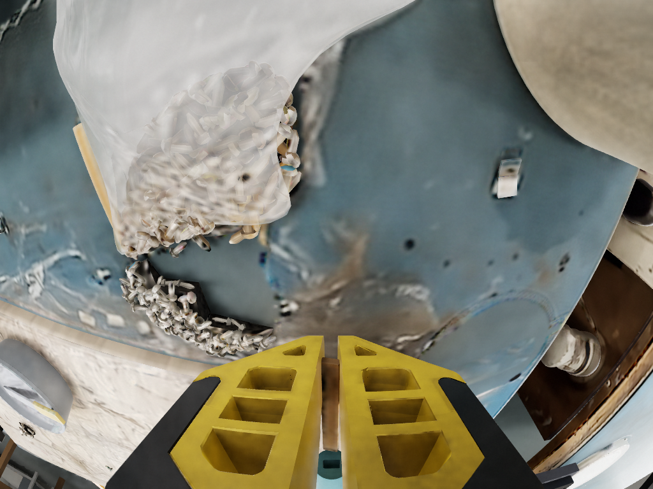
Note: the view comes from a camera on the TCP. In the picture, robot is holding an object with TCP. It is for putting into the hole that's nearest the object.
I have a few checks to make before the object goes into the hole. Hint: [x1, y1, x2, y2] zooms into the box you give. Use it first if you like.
[300, 389, 400, 489]
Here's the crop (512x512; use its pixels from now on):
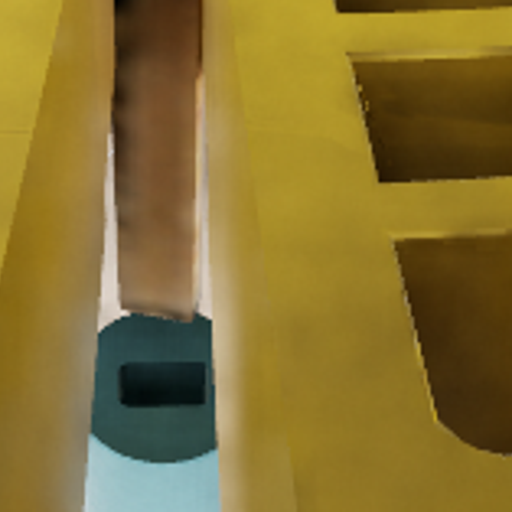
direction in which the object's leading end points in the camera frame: [0.01, 0.92, 0.39]
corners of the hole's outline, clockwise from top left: (117, 362), (208, 361), (210, 405), (117, 406)

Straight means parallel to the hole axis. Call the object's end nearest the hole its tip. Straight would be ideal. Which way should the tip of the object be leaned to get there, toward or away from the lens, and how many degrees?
Away from the lens, 5°

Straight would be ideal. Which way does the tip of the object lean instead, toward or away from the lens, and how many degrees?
Toward the lens, 5°

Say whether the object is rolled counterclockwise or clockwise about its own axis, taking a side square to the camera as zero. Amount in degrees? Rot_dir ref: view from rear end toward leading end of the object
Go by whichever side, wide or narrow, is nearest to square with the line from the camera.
clockwise, 13°
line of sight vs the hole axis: 24°
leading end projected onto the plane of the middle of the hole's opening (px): (160, 360)
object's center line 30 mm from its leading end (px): (157, 41)

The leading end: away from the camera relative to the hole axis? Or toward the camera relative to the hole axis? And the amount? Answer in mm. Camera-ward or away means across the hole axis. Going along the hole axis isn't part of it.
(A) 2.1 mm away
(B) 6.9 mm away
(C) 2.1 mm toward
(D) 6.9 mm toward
A

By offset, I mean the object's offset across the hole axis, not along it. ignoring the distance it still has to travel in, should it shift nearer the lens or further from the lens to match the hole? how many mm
nearer the lens, 2.1 mm

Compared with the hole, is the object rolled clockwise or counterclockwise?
clockwise

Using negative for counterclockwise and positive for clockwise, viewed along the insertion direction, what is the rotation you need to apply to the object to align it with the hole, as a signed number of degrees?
-13°
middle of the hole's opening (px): (163, 384)
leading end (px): (159, 305)
